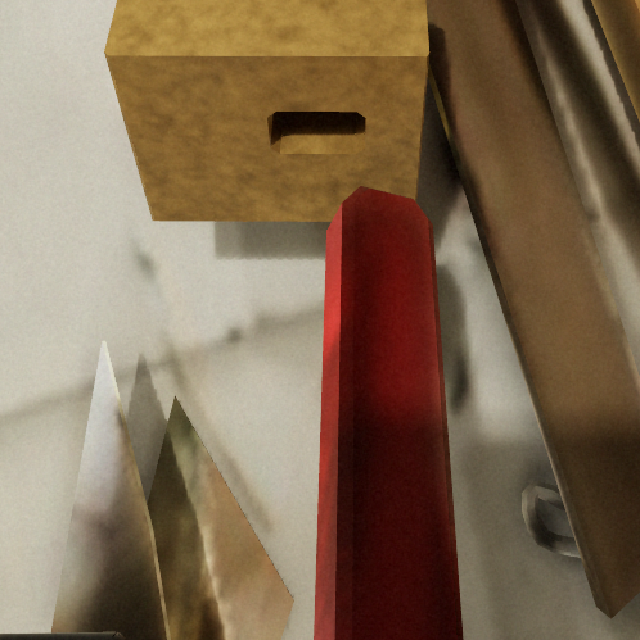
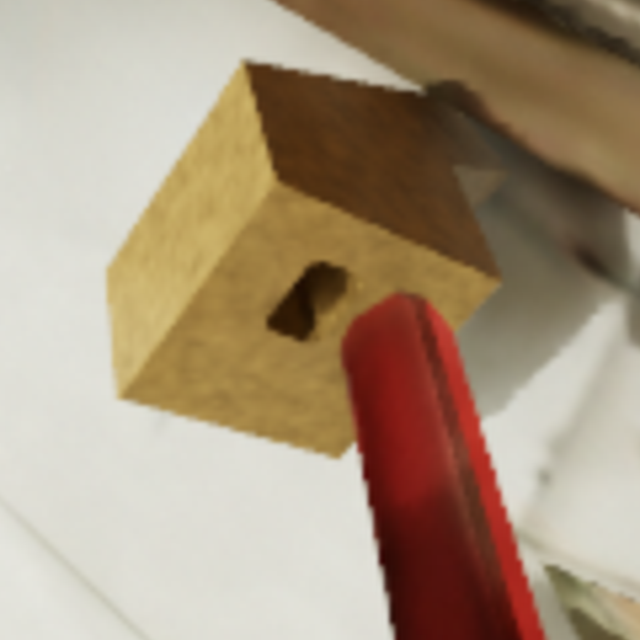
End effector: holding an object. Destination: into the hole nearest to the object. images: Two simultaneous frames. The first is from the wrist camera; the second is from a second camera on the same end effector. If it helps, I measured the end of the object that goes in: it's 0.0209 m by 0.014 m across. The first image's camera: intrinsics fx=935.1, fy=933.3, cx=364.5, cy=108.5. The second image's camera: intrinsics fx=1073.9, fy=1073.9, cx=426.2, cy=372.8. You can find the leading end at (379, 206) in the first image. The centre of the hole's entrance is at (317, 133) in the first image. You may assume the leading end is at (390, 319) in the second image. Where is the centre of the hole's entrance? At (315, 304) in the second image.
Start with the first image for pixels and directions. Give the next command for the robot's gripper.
Swing the object's back end 5.3° away from the viewer, pivoting on its leading end. Roll it 20.1° anticlockwise, as seen from its back end. Move the object 14.0 mm to the left and 5.6 mm toward the viewer. Then slide it straight in.
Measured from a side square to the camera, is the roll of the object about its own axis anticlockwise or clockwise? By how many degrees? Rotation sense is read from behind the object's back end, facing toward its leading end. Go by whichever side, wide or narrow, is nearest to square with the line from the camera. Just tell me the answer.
Clockwise, 21.6°
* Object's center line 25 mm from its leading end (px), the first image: (380, 301)
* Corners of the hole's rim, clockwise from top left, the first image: (266, 111), (365, 111), (365, 153), (271, 153)
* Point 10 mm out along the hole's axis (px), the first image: (315, 168)
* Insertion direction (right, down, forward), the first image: [0.00, -0.75, 0.66]
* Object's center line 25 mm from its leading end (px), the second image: (411, 406)
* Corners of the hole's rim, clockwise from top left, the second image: (315, 257), (372, 280), (316, 347), (260, 327)
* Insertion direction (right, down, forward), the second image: [-0.25, -0.71, 0.65]
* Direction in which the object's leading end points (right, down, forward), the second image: [-0.17, -0.69, 0.70]
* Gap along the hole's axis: 16.1 mm
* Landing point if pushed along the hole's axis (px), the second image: (373, 268)
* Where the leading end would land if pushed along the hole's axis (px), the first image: (378, 149)
